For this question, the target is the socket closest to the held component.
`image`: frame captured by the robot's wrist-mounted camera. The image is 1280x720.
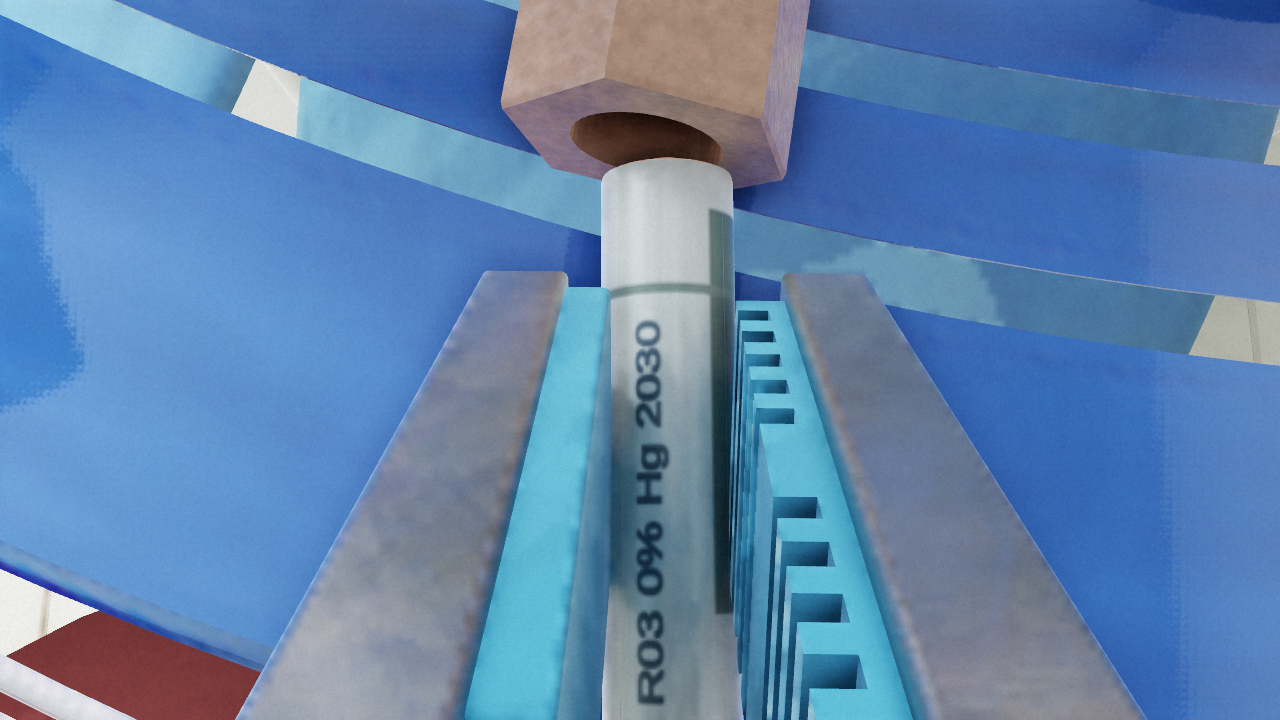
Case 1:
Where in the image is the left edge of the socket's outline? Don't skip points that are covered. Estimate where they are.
[569, 132]

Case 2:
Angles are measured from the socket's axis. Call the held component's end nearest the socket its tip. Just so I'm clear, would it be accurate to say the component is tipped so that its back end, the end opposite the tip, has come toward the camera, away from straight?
No

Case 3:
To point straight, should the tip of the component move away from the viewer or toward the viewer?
away

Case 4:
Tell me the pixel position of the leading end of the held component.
[666, 163]

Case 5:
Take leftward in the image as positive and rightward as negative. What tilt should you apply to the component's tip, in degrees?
-9°

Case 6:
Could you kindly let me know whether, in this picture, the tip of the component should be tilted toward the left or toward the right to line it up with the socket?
The tip should be tilted toward the right.

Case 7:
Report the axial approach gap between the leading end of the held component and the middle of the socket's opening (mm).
0.5

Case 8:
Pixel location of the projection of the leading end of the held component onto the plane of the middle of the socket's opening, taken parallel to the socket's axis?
[667, 157]

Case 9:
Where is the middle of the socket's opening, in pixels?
[646, 145]

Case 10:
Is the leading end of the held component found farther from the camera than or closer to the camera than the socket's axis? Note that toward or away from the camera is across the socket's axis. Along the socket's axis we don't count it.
farther

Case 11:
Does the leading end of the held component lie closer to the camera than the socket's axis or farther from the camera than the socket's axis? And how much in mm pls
1.7 mm farther

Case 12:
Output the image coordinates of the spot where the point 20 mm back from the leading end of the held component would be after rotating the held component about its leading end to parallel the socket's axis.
[626, 412]

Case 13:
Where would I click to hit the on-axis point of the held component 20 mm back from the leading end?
[669, 417]

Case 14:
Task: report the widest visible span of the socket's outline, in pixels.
154

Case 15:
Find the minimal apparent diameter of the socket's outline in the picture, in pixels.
59
